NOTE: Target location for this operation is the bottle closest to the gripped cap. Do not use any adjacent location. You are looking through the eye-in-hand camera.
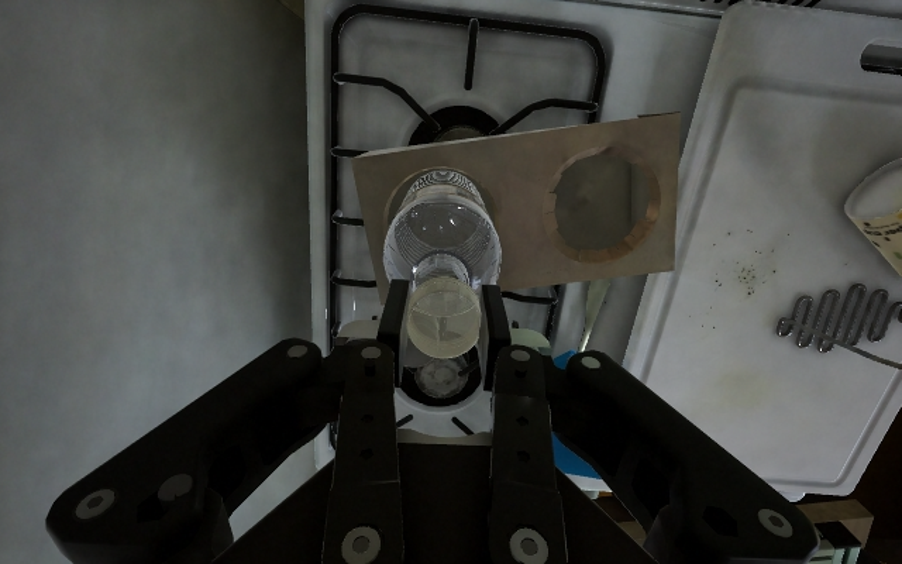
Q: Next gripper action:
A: It's lined up and straight, so guide it straight on.
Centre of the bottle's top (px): [441, 289]
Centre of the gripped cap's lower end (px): [444, 311]
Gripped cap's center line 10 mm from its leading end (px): [444, 322]
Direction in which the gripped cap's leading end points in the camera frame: [-0.02, -0.32, 0.95]
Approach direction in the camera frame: [-0.01, -0.35, 0.94]
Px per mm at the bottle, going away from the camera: 2.2
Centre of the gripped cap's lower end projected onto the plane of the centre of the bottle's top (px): [444, 289]
